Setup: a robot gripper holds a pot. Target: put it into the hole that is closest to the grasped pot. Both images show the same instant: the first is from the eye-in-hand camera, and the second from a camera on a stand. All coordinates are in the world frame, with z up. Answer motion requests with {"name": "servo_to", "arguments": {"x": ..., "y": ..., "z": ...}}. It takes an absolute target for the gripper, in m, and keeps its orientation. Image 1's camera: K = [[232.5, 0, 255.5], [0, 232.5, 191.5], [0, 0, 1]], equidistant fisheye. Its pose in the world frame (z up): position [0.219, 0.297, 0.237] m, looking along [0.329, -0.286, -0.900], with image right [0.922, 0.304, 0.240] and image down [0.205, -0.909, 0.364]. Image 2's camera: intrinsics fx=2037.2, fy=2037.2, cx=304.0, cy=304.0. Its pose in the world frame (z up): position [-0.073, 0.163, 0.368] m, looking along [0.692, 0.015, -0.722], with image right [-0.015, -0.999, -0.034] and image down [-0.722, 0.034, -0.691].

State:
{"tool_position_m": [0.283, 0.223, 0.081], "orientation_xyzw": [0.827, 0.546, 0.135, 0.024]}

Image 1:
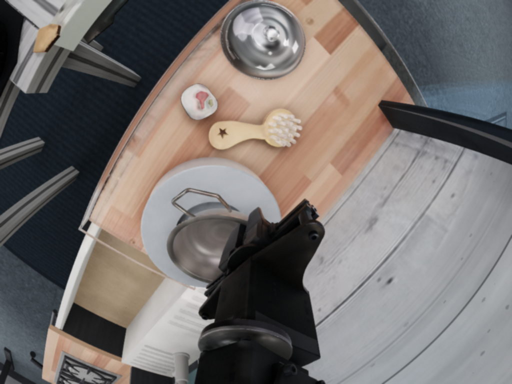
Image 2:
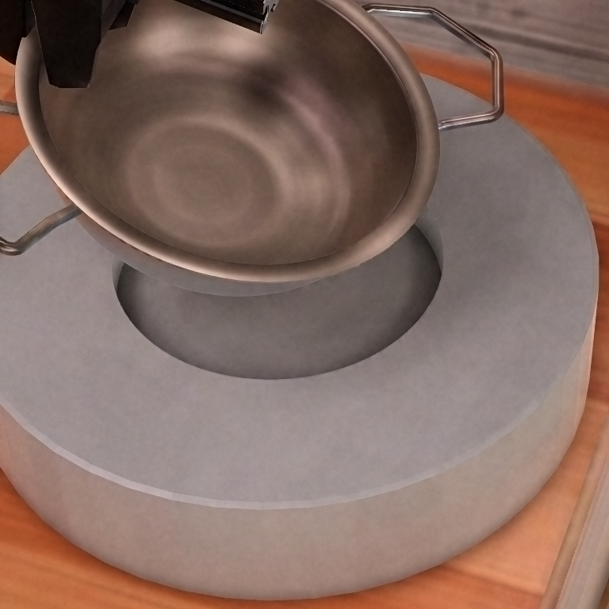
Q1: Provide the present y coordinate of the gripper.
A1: 0.223
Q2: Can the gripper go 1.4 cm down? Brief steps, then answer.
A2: Now at [0.283, 0.223, 0.081]
Move by [0.000, 0.000, -0.014]
x: 0.283 + 0.000 = 0.283
y: 0.223 + 0.000 = 0.223
z: 0.081 - 0.014 = 0.067
=> {"name": "servo_to", "arguments": {"x": 0.283, "y": 0.223, "z": 0.067}}
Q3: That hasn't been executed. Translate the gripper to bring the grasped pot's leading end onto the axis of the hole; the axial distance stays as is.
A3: {"name": "servo_to", "arguments": {"x": 0.277, "y": 0.207, "z": 0.081}}
